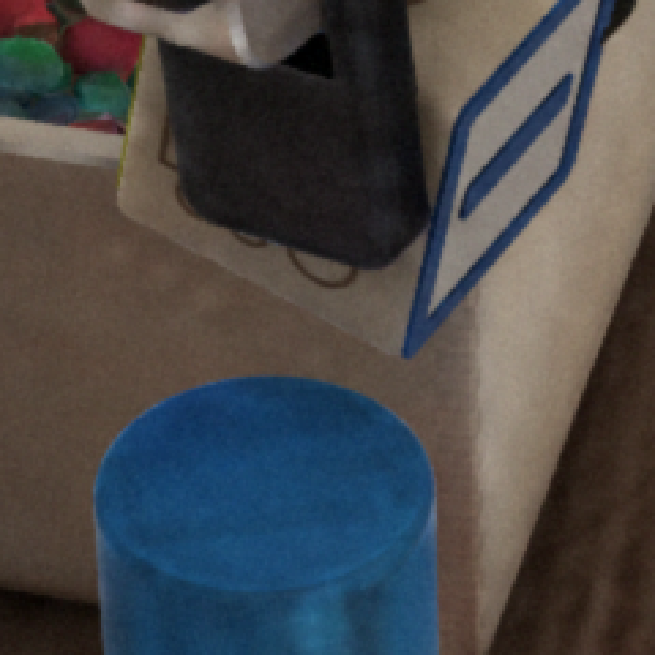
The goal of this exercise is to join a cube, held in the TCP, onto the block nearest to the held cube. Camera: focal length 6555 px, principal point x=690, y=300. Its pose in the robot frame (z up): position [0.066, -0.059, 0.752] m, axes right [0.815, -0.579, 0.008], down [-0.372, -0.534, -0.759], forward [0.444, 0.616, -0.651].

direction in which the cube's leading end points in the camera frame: [-0.14, 0.69, 0.71]
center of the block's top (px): x=263, y=481
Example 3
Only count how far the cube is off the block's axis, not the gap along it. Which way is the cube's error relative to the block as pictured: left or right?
Right
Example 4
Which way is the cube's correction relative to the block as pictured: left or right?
Left
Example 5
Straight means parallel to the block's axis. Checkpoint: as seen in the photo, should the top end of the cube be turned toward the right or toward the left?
left
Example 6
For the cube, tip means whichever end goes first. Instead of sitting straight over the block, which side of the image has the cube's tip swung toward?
Left
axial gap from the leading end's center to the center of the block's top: 15 mm
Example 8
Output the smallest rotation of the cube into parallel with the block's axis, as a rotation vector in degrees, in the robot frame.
[-8, -3, 0]
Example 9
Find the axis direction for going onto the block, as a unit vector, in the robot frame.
[0.00, 0.00, -1.00]
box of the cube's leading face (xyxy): [99, 24, 579, 368]
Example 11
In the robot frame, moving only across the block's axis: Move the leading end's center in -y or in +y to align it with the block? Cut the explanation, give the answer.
-y
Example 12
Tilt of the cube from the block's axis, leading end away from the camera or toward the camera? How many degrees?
away, 5°
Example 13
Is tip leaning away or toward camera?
away
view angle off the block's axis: 48°
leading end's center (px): x=341, y=192
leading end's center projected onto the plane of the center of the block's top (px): x=346, y=323
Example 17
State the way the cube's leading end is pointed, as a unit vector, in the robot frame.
[-0.06, 0.15, -0.99]
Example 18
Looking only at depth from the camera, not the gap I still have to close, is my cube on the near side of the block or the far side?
It's on the far side.
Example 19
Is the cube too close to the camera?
No.
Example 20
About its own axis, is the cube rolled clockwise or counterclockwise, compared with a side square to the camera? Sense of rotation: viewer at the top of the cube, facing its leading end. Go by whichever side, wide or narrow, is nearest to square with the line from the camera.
clockwise
